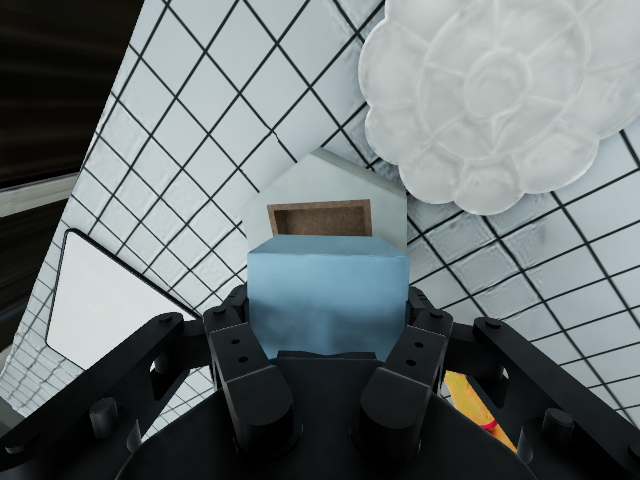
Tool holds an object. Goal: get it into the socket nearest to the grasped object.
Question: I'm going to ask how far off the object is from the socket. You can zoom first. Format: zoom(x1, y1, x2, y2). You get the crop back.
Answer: zoom(200, 170, 470, 440)
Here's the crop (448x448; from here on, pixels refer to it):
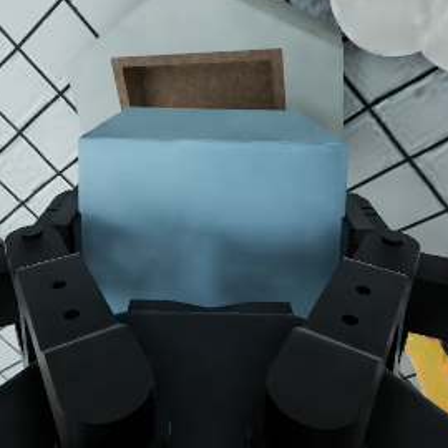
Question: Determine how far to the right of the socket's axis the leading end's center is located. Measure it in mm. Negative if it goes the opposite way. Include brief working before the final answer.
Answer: Leading end at (210, 191), socket at (202, 132)
Gap along the axis ≈ 42.3 mm
Pushed straight in, it lands at (227, 143)
Its miss has a component of 27.3 px right
Scale that way ≈ 1.97 px/mm
Offset = 27.3 / 1.97 = 13.9 mm
=> 13.9
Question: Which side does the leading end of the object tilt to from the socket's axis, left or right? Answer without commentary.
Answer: left
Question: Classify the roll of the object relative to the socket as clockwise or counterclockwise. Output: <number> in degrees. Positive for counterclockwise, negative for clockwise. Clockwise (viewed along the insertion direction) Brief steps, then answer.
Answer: Across its leading end, its midline runs from (126, 188) to (294, 193)
Matched to the socket, that would run from (127, 197) to (294, 184)
So it's rolled about 6° clockwise
=> -6
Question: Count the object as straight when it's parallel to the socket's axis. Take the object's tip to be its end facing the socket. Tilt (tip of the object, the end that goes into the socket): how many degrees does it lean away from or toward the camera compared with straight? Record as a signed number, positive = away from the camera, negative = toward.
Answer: 21°
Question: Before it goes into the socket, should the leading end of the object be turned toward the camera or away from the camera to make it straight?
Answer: toward
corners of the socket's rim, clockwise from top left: (121, 67), (271, 59), (280, 194), (147, 190)
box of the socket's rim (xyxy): [121, 59, 280, 194]
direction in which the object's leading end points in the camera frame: [0.02, -0.13, 0.99]
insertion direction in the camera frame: [0.23, -0.43, 0.87]
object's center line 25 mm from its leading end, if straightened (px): (196, 229)
